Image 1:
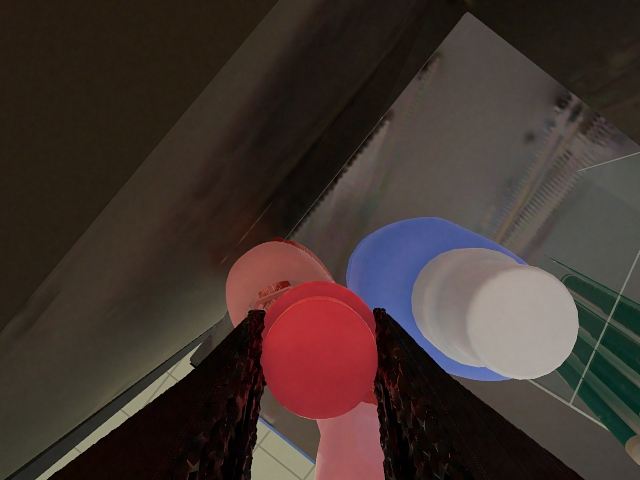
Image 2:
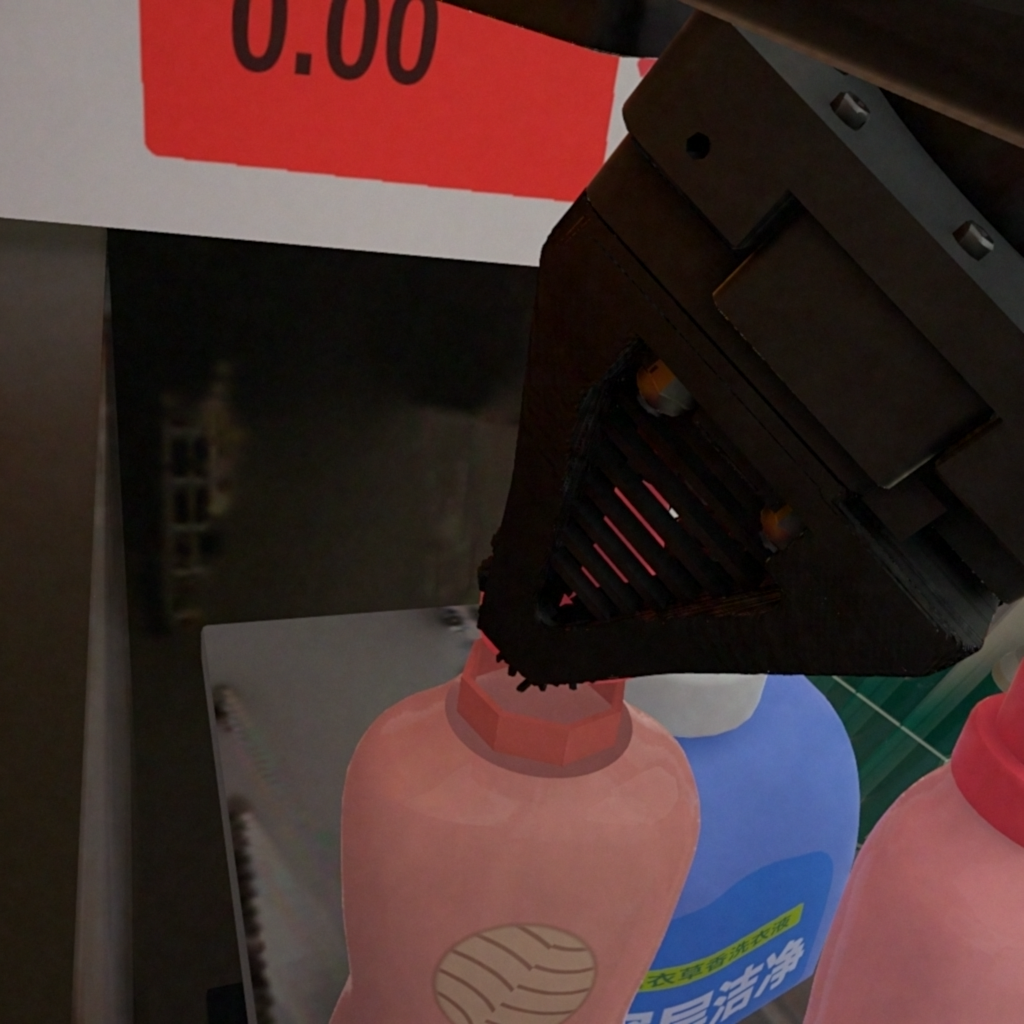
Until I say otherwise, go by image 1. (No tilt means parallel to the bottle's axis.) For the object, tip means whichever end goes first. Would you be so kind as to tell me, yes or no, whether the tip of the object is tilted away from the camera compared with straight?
Yes
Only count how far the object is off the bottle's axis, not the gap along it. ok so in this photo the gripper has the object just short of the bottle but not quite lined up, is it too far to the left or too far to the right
too far to the right
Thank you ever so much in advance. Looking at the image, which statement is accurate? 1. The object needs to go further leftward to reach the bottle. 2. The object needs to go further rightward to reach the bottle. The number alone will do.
1
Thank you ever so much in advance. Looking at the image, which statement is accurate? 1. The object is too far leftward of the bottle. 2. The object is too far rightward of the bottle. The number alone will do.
2
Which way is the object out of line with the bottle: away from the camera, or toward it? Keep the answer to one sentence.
It is out of line toward the camera.
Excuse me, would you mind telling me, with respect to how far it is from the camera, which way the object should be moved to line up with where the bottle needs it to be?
Farther from the camera
